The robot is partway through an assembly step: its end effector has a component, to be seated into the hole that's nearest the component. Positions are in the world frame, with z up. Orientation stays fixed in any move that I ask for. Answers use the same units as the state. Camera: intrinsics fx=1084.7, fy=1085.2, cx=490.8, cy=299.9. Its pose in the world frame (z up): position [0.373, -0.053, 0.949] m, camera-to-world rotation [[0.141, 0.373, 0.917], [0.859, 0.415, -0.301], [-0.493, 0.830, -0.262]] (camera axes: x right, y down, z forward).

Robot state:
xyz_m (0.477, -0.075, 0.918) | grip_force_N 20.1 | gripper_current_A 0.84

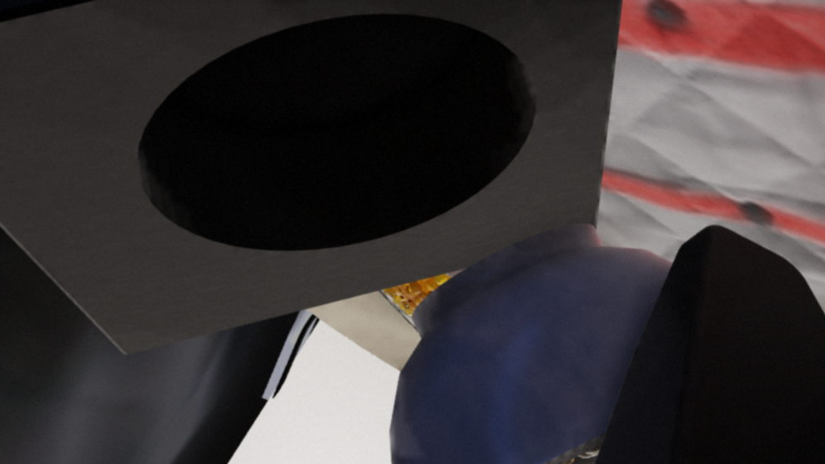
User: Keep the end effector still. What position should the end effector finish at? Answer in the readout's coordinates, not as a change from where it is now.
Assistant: (0.477, -0.075, 0.918)
